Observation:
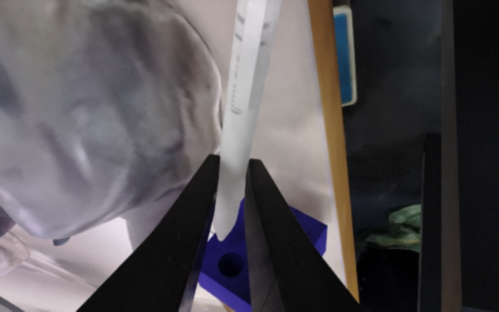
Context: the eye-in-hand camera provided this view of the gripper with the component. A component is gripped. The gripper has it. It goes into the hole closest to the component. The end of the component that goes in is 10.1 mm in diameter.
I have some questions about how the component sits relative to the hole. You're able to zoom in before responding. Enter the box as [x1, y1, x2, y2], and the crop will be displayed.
[170, 170, 280, 280]
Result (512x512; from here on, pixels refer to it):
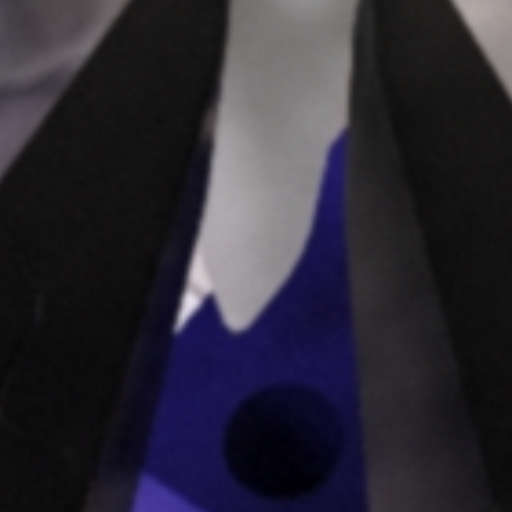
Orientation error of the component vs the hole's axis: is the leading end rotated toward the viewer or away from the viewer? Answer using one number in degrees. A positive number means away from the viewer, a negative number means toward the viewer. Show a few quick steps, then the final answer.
Leading end at (235,332)
50 mm back along its center line: (283,37)
If it were straight, that would be at (132,23)
The difference has a component of 49.4 px toward the viewer
At about 10.08 px/mm, that's 49.4 / 10.08 = 4.9 mm
Its tail end leans asin(4.9 / 50) = 6° that way, so its leading end points away from the viewer
=> 6
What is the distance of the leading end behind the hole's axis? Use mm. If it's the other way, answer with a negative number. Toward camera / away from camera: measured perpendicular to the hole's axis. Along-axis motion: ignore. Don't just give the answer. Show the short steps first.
Leading end at (235,332), hole at (283,439)
Gap along the axis ≈ 8.3 mm
Pushed straight in, it lands at (248,371)
Its miss has a component of 75.7 px away from the viewer
Scale that way ≈ 9.1 px/mm
Offset = 75.7 / 9.1 = 8.3 mm
=> 8.3
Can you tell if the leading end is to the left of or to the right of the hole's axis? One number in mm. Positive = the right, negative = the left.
-1.2
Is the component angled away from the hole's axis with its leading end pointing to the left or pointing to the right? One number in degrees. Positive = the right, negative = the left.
-12
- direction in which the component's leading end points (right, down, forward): [-0.13, 0.62, 0.78]
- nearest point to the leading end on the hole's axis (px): (271,401)
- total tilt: 14°
